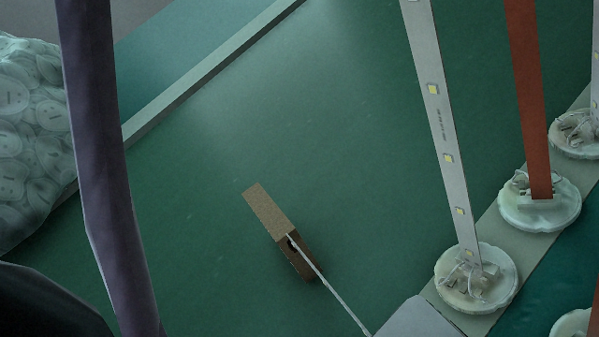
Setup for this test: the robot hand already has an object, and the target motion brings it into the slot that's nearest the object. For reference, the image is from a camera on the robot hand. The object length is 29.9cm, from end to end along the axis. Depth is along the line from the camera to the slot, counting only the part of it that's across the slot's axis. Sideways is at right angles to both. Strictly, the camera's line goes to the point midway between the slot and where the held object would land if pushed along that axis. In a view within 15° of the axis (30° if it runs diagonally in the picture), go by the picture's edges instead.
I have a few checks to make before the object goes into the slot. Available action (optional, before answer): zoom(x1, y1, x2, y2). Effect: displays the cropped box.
zoom(250, 180, 350, 280)
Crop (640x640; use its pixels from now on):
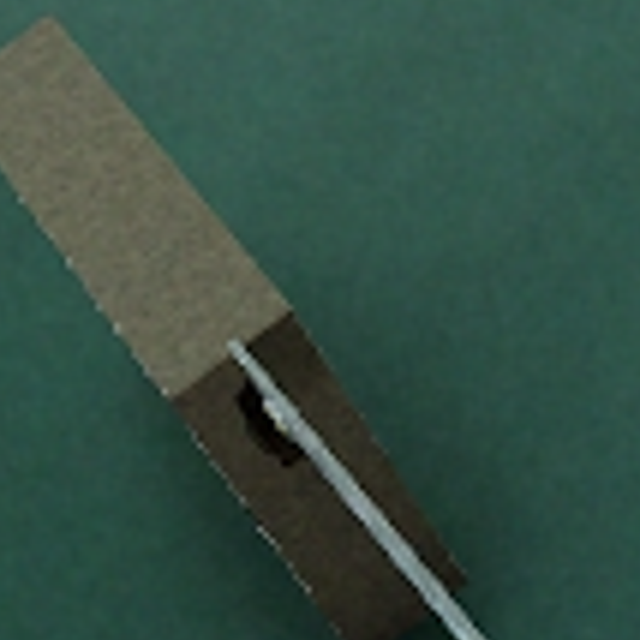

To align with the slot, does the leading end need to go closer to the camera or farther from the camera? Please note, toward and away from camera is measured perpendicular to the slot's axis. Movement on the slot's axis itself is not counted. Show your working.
Leading end at [252, 372], slot at [269, 424]
Gap along the axis ≈ 0.2 mm
Pushed straight in, it lands at [251, 370]
Its miss has a component of 53.5 px closer to the camera
Scale that way ≈ 7.59 px/mm
Offset = 53.5 / 7.59 = 7.0 mm
Answer: farther

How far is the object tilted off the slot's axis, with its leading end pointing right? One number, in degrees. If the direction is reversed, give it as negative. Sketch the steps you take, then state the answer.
Leading end at [252, 372]
20 mm back along its center line: [359, 512]
If it were straight, that would be at [359, 510]
The difference has a component of 1.6 px left
At about 12.03 px/mm, that's 1.6 / 12.03 = 0.1 mm
Its tail end leans asin(0.1 / 20) = 0° that way
Answer: 0

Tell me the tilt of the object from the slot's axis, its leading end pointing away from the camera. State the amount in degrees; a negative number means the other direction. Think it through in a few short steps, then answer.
If it were straight, the object would be seen about 47° from end-on
It's seen about 47° from end-on
Its tail end leans 47 - 47 = 0°
Answer: 0

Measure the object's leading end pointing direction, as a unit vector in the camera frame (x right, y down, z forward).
[-0.46, -0.47, 0.75]

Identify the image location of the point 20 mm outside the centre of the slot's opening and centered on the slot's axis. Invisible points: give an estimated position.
[376, 563]

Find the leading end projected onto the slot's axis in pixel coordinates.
[271, 425]
